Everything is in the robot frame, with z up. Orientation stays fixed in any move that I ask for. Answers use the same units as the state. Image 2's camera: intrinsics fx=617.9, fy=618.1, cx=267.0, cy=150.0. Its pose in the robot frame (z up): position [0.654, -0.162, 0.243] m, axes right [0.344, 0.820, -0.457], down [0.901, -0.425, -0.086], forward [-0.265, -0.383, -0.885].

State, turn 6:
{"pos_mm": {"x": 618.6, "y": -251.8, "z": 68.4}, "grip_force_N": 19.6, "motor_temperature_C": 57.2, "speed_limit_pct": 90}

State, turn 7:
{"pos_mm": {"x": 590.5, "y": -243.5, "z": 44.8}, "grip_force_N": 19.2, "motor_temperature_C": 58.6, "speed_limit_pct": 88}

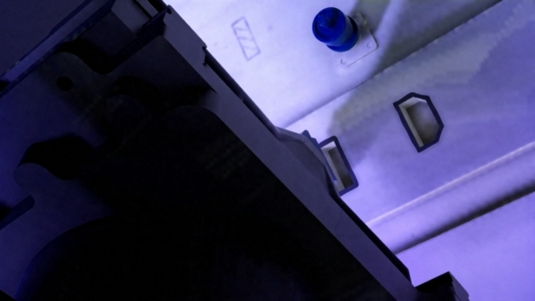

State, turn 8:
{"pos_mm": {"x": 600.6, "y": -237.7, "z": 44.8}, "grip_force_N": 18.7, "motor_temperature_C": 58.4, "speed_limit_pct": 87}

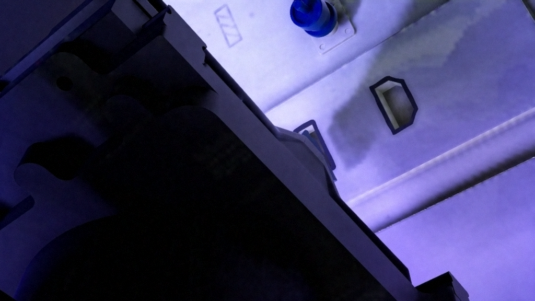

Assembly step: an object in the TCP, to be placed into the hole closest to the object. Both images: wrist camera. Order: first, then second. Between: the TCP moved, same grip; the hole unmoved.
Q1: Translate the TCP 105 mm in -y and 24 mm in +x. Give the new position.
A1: {"x": 624.6, "y": -342.7, "z": 44.8}

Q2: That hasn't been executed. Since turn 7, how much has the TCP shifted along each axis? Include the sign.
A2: {"x": 10.1, "y": 5.8, "z": 0.0}
